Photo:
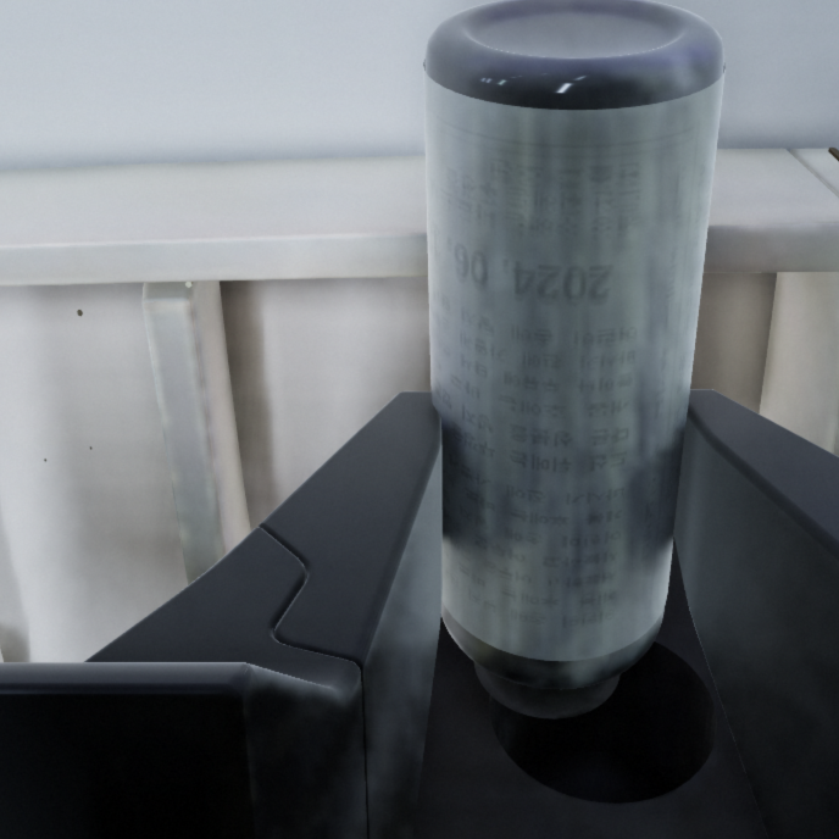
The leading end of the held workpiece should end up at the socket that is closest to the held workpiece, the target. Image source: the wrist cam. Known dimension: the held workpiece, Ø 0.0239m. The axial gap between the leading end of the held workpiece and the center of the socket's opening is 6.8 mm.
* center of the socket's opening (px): [601, 707]
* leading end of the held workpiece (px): [546, 659]
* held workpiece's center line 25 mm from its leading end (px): [554, 478]
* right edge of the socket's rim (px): [716, 717]
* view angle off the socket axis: 42.7°
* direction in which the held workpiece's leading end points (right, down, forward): [0.04, 0.87, 0.49]
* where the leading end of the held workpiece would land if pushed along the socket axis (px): [546, 704]
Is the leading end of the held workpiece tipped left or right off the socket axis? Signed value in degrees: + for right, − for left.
-1.2
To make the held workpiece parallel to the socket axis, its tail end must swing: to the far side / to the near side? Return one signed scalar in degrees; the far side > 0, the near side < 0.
1.3
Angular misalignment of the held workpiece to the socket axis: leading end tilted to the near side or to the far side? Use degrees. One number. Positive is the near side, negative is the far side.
-1.3
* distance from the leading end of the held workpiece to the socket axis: 6.1 mm
